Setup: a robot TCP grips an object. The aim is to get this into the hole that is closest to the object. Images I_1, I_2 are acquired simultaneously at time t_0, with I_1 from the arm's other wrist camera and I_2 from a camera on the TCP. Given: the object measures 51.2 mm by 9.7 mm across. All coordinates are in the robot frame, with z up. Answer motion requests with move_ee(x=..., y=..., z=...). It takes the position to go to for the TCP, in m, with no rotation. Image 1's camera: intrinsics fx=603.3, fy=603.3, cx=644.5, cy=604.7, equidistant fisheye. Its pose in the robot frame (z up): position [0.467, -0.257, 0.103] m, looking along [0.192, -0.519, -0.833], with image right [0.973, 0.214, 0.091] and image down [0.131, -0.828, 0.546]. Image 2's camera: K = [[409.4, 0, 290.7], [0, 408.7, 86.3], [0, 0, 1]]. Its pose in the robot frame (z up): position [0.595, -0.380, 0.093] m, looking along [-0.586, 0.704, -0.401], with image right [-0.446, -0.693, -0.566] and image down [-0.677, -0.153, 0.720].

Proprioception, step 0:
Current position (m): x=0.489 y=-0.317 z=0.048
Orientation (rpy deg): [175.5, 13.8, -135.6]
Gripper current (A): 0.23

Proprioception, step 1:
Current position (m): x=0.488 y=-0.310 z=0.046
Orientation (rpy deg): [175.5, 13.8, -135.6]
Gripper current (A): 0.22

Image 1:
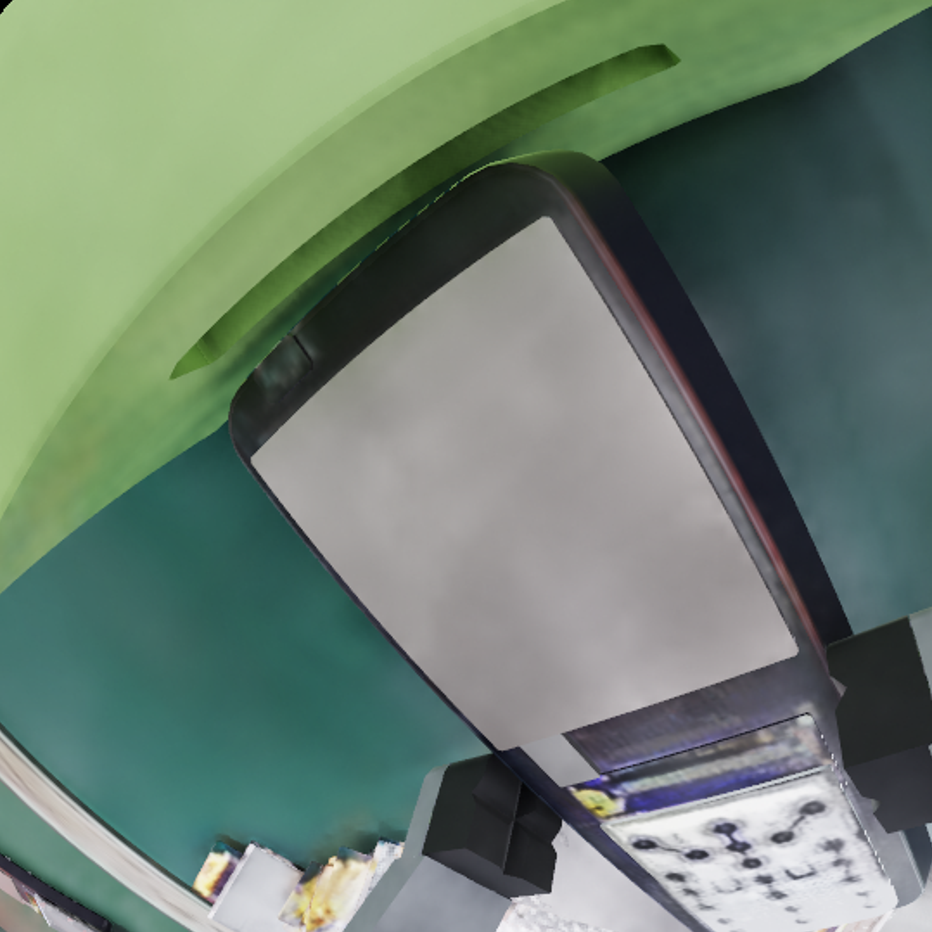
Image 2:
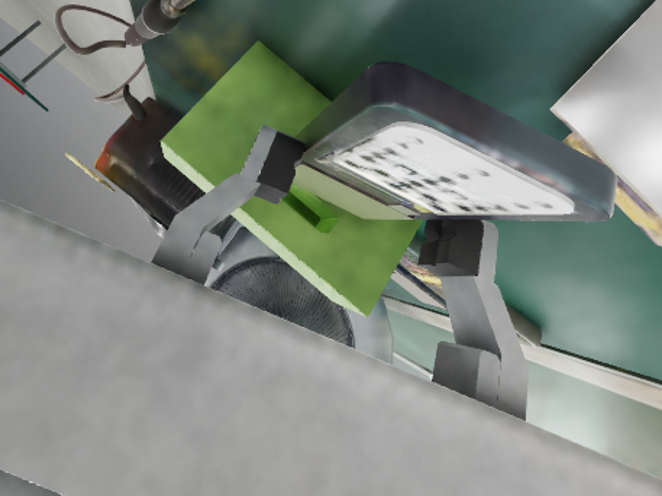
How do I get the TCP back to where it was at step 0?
move_ee(x=0.489, y=-0.317, z=0.048)
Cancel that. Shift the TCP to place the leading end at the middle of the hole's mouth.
move_ee(x=0.494, y=-0.302, z=0.055)
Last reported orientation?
[175.5, 13.8, -135.6]
